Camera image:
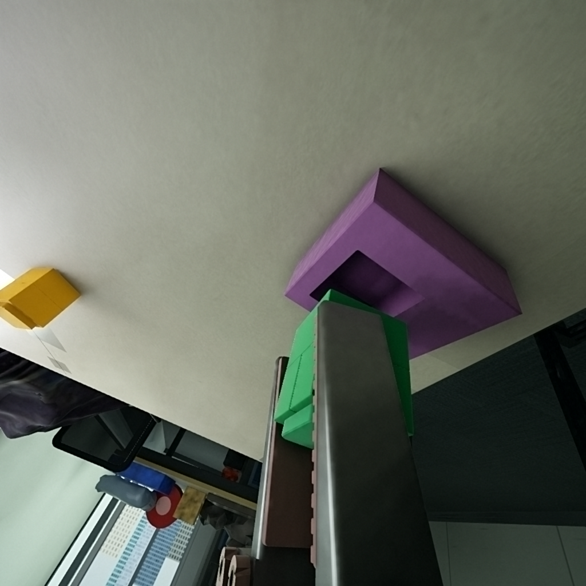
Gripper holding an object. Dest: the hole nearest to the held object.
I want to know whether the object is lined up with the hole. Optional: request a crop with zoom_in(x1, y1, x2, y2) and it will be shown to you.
zoom_in(270, 140, 540, 410)
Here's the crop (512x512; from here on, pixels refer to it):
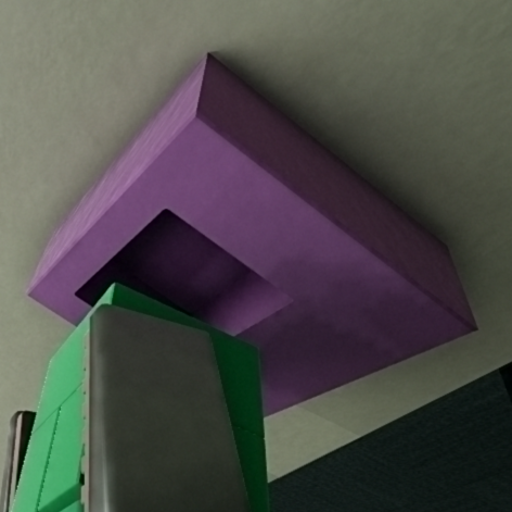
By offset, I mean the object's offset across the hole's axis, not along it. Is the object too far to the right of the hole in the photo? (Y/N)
N
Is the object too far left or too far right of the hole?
left
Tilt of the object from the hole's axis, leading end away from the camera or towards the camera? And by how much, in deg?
towards, 3 degrees
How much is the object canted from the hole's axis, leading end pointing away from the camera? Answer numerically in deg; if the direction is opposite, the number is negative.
-3
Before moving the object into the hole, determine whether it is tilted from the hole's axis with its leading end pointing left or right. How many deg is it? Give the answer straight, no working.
left, 4 degrees
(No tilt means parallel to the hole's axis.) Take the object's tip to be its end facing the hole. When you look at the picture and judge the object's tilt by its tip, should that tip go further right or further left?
The tip should go further right.
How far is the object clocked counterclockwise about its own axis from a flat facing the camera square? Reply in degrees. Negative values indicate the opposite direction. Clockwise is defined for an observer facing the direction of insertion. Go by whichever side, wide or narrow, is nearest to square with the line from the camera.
-27
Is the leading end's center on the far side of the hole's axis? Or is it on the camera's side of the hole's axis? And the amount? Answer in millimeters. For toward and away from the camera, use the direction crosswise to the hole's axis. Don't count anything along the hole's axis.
far side, 5.1 mm
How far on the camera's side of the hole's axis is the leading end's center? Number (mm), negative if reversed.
-5.1
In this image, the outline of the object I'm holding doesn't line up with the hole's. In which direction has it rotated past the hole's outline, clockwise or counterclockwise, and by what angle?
Counterclockwise, 8°.
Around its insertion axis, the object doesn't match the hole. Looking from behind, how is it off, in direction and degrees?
Counter-clockwise by 8°
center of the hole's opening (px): [175, 297]
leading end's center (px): [146, 354]
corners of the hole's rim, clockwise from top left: [72, 294], [165, 207], [294, 300], [182, 366]
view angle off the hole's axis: 44 degrees
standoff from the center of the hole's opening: 13.4 mm
